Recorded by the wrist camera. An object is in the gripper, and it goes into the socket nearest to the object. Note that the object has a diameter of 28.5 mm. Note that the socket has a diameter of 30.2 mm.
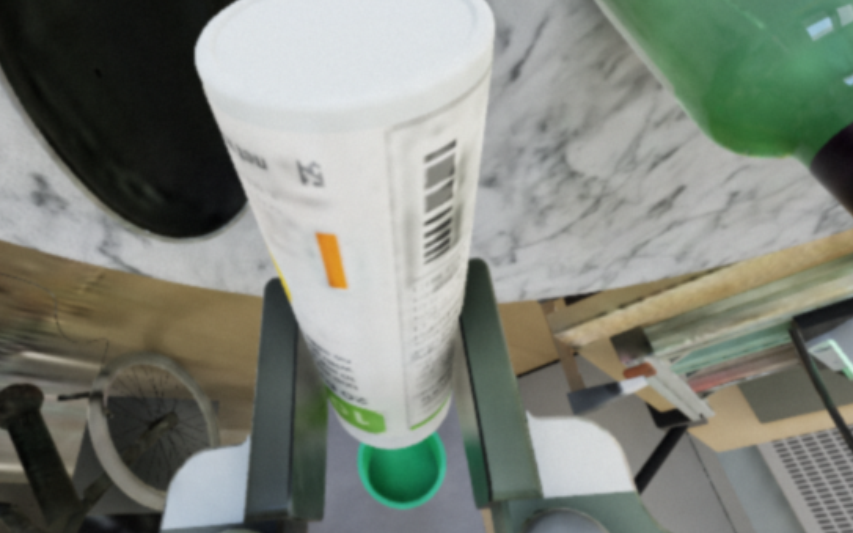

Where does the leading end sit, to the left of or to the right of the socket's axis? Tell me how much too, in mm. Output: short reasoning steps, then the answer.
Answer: Leading end at (390,387), socket at (401,458)
Gap along the axis ≈ 80.4 mm
Pushed straight in, it lands at (400,459)
Its miss has a component of 0.8 px to the left
Scale that way ≈ 2.6 px/mm
Offset = 0.8 / 2.6 = 0.3 mm
=> Left, 0.3 mm
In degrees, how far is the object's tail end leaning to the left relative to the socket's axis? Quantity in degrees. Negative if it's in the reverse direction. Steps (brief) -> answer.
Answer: Leading end at (390,387)
50 mm back along its center line: (372,248)
If it were straight, that would be at (374,266)
The difference has a component of 2.2 px to the left
At about 6.81 px/mm, that's 2.2 / 6.81 = 0.3 mm
Its tail end leans asin(0.3 / 50) = 0° that way
=> 0
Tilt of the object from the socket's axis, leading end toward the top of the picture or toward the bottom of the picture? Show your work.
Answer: Leading end at (390,387)
50 mm back along its center line: (372,248)
If it were straight, that would be at (374,266)
The difference has a component of 18.5 px toward the top of the picture
At about 5.53 px/mm, that's 18.5 / 5.53 = 3.3 mm
Its tail end leans asin(3.3 / 50) = 4° that way, so its leading end points toward the bottom of the picture
=> Down
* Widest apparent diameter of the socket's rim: 84 px
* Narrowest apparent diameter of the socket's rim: 78 px
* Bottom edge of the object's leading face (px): (391,449)
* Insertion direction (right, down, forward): [0.07, 0.57, 0.82]
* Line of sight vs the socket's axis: 12°
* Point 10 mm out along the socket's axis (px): (400,452)
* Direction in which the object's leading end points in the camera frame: [0.08, 0.62, 0.78]
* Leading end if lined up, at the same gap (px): (392,385)
